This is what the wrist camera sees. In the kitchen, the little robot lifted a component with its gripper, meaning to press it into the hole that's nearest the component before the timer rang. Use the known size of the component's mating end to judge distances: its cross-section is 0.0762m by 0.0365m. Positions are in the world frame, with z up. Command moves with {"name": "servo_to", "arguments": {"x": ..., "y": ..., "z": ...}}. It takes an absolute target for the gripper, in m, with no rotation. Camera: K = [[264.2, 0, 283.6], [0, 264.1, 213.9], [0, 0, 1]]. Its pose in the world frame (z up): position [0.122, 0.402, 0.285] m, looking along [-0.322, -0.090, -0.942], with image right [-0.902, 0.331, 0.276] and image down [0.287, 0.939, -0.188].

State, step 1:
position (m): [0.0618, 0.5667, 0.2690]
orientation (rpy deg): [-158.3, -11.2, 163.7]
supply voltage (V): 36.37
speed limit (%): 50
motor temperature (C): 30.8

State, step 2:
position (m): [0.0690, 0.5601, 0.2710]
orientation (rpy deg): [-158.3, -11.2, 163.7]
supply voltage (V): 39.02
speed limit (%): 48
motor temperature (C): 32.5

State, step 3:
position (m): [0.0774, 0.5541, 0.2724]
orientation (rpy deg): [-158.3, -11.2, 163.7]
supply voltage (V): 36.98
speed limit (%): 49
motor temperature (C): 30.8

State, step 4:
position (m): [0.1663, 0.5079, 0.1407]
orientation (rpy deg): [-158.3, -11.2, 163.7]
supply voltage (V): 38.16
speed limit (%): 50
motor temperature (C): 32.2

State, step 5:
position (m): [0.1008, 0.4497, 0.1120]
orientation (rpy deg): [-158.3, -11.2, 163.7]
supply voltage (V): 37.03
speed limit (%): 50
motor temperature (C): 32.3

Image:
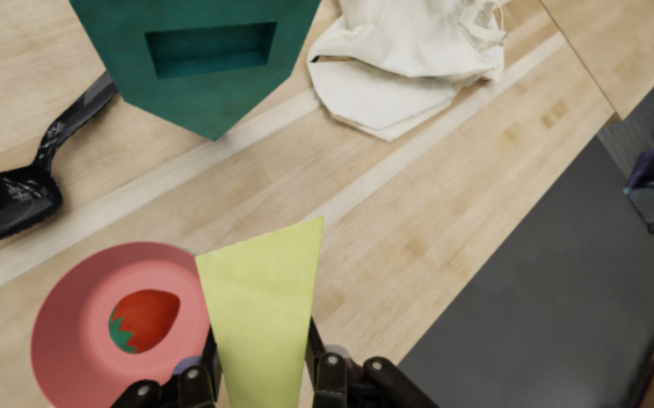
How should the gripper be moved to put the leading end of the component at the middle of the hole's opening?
{"name": "servo_to", "arguments": {"x": 0.0923, "y": 0.3280, "z": 0.1221}}
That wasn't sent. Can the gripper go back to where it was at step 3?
{"name": "servo_to", "arguments": {"x": 0.0774, "y": 0.5541, "z": 0.2724}}
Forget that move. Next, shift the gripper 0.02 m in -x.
{"name": "servo_to", "arguments": {"x": 0.0808, "y": 0.4497, "z": 0.1120}}
